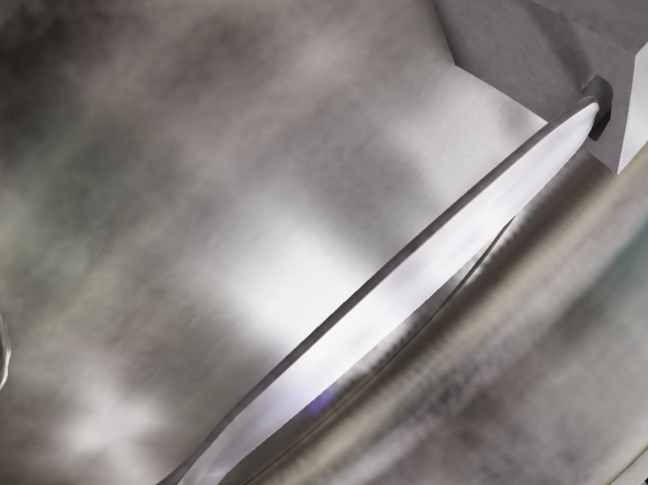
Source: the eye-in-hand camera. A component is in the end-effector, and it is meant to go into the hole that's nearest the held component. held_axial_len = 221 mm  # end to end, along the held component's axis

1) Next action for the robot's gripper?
Swing the component's rear end 5° away from the camera, pivoting on its leading end. Move the component 1.9 mm away from the camera. Then guide it straight in.
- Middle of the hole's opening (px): [595, 109]
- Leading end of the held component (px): [597, 107]
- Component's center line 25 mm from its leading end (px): [517, 190]
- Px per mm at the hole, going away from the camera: 2.7
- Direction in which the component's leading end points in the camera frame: [0.72, -0.67, -0.16]
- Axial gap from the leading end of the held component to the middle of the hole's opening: 0.4 mm
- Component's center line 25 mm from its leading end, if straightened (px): [513, 192]
